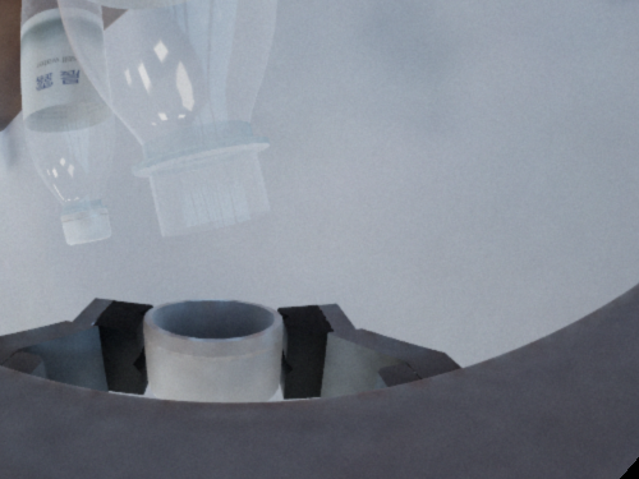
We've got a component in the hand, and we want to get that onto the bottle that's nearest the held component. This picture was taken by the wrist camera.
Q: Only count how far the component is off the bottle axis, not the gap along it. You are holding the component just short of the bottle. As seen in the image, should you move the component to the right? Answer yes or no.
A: Yes
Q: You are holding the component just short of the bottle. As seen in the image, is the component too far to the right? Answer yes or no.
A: No
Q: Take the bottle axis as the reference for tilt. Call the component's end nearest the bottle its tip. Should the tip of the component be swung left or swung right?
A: It should be swung left.
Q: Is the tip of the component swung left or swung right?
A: It's swung right.
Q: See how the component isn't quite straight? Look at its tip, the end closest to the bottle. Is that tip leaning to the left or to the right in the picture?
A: Right
